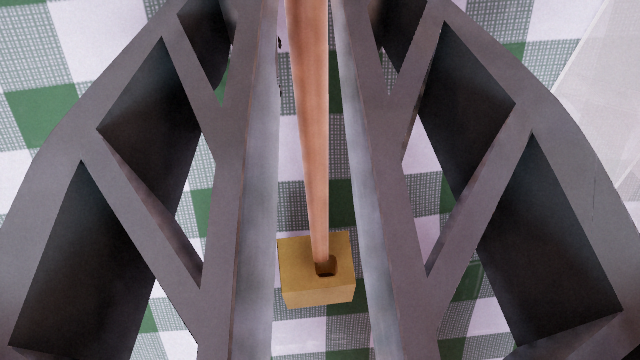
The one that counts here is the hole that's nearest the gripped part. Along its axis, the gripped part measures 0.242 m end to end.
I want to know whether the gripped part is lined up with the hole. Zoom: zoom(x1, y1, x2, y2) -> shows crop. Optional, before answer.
zoom(270, 210, 370, 310)
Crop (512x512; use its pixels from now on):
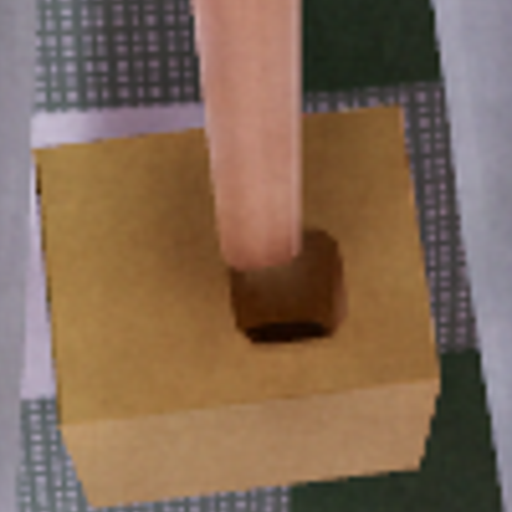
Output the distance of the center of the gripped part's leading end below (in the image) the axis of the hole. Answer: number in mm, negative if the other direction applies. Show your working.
Leading end at [258, 232], hole at [287, 285]
Gap along the axis ≈ 2.9 mm
Pushed straight in, it lands at [258, 241]
Its miss has a component of 44.3 px up in the image
Scale that way ≈ 12.83 px/mm
Offset = 44.3 / 12.83 = 3.5 mm
Final answer: -3.5
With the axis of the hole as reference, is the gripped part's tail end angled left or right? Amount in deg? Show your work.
Leading end at [258, 232]
50 mm back along its center line: [246, 22]
If it were straight, that would be at [250, 23]
The difference has a component of 4.5 px left
At about 16.8 px/mm, that's 4.5 / 16.8 = 0.3 mm
Its tail end leans asin(0.3 / 50) = 0° that way
Final answer: 0°
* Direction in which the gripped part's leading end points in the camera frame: [0.02, 0.37, 0.93]
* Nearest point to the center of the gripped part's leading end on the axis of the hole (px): [287, 276]
